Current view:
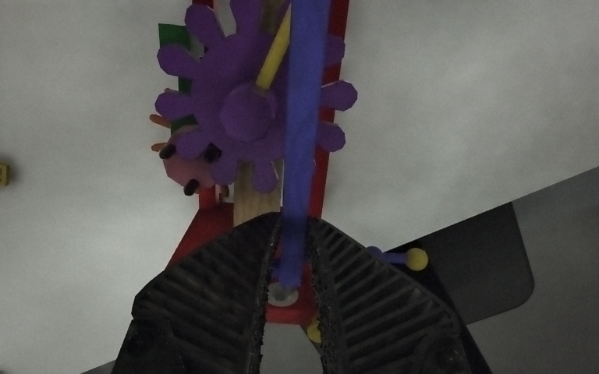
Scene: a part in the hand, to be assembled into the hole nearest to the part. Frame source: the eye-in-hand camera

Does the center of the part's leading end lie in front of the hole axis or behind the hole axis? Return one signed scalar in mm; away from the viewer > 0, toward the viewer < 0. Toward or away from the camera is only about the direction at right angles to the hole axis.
-8
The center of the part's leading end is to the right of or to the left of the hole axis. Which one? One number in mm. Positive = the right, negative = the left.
3
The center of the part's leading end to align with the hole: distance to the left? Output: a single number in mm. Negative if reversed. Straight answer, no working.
3
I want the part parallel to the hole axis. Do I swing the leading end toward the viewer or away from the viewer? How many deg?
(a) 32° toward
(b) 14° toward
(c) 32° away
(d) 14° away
b
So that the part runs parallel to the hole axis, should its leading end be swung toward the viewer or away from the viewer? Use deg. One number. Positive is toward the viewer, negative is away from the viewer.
14
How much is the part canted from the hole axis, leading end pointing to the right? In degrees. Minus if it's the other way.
1
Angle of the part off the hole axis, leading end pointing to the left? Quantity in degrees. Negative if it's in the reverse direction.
-1
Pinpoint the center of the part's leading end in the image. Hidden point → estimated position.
[289, 290]
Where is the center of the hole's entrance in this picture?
[280, 294]
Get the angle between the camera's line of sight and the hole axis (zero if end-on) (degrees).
48°
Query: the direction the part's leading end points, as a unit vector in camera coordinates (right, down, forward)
[-0.06, 0.78, 0.62]
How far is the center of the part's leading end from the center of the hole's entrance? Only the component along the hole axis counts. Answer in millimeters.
9 mm
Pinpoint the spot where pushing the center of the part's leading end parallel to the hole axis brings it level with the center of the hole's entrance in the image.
[287, 308]
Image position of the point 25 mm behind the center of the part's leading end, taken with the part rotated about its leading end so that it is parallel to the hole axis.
[294, 236]
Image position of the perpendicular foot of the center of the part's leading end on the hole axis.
[282, 276]
